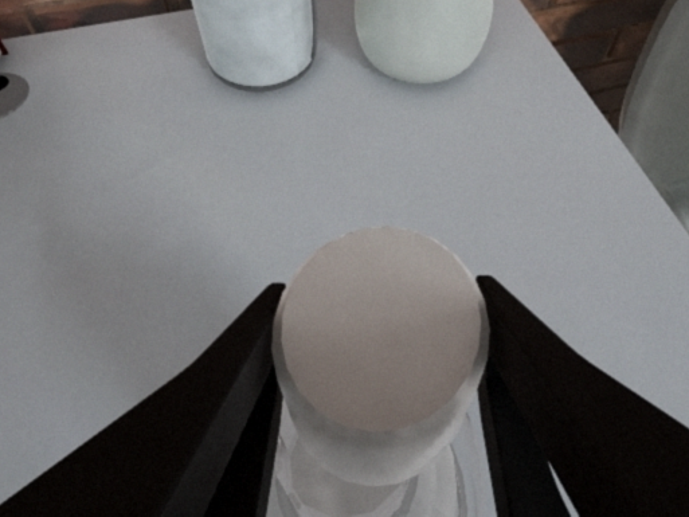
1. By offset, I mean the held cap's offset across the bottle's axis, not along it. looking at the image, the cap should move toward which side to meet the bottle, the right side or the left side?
the left side
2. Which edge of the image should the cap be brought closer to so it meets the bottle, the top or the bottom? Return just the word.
bottom
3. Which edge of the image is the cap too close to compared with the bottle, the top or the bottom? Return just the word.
top
